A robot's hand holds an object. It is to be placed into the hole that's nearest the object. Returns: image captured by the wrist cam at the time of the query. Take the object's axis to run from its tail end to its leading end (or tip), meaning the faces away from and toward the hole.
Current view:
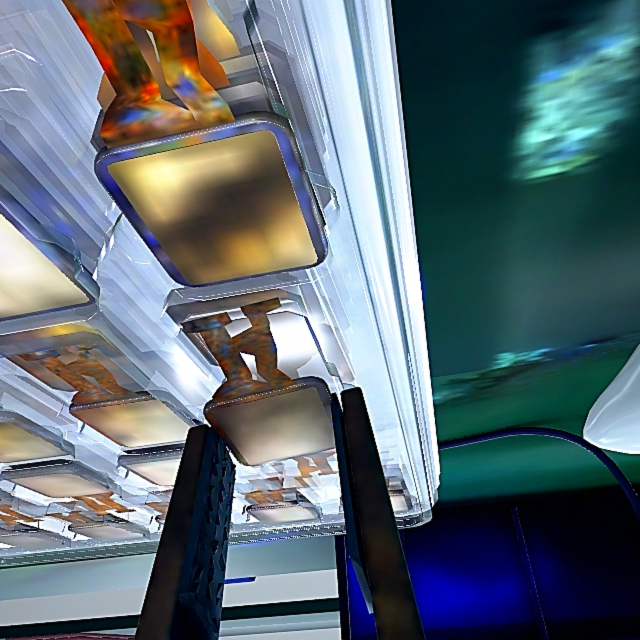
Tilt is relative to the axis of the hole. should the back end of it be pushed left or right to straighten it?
left
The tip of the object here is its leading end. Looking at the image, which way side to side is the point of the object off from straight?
Left
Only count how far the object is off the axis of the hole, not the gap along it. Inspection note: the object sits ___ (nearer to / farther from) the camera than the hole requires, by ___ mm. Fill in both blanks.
Farther from, 4.9 mm
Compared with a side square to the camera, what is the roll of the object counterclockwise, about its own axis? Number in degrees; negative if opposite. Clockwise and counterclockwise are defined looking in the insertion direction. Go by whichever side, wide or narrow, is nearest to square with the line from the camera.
13
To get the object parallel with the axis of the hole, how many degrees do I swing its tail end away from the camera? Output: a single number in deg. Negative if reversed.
9
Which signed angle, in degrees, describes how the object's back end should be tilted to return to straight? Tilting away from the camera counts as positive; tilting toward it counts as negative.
+9°
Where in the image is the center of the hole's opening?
[278, 387]
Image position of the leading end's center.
[279, 421]
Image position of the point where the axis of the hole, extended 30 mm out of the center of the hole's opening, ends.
[280, 492]
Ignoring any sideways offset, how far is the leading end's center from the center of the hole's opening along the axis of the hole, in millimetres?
8.5 mm
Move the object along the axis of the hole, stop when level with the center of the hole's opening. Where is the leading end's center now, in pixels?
[278, 394]
